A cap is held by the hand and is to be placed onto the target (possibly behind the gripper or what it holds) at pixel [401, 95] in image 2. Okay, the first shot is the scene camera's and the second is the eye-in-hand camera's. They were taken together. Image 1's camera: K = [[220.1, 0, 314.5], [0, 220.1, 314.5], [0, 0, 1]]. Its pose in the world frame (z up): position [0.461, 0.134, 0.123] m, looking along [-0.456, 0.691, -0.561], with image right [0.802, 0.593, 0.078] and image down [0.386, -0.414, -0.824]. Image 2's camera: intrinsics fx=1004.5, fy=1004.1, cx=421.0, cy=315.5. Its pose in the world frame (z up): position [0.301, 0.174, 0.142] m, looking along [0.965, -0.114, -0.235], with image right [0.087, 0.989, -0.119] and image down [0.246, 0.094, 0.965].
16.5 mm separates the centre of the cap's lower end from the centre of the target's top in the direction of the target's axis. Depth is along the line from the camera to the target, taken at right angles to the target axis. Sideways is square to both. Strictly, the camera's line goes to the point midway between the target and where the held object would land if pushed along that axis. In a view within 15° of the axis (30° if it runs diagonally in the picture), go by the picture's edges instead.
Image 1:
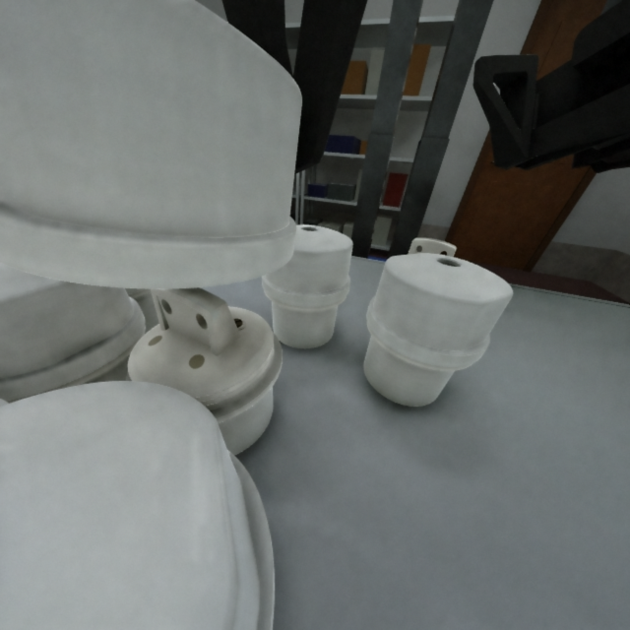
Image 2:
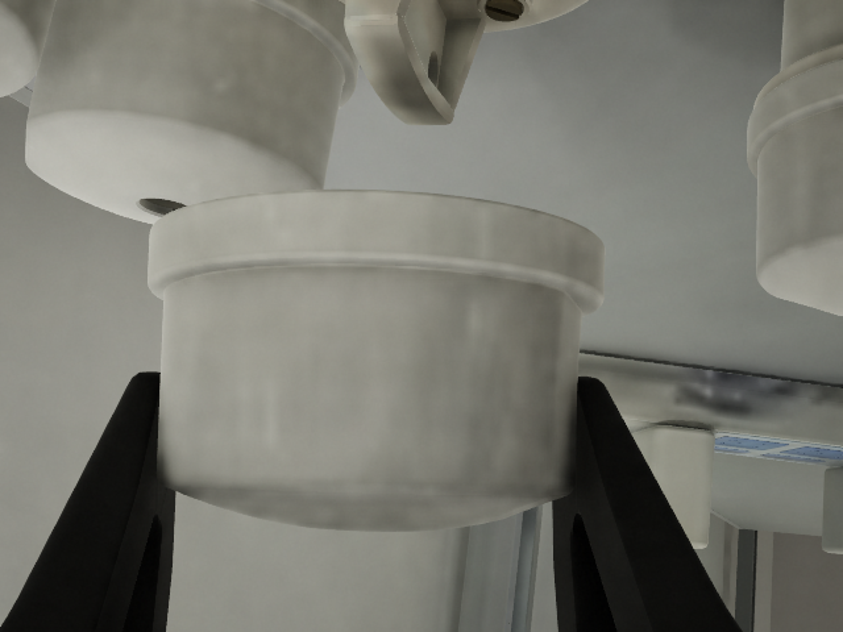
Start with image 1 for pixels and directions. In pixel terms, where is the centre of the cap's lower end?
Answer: (176, 232)
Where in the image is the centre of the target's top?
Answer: (186, 289)
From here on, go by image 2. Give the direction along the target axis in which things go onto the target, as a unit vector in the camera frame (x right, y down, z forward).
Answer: [0.12, -0.96, 0.24]
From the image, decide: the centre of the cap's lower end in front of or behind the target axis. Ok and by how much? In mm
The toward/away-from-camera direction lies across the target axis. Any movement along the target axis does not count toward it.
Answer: 5.8 mm behind
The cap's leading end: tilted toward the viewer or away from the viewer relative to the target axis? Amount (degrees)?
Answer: 5° toward
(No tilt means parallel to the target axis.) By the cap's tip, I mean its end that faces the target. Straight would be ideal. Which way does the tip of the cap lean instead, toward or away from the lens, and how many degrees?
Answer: Toward the lens, 5°
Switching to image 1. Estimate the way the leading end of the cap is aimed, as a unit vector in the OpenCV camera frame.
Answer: [-0.20, 0.82, 0.54]
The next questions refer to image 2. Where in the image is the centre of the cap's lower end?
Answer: (379, 249)
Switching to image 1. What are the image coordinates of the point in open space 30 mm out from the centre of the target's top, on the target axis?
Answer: (148, 153)
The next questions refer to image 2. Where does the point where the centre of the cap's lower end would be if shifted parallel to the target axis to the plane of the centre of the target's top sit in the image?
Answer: (397, 116)
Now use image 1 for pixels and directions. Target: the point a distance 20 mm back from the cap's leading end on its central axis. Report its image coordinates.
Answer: (159, 109)
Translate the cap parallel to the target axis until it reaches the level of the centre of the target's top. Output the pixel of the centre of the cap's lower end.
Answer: (194, 298)
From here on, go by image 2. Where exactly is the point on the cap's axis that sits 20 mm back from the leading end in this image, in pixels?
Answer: (373, 425)
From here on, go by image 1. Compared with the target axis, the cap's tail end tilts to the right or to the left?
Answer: right
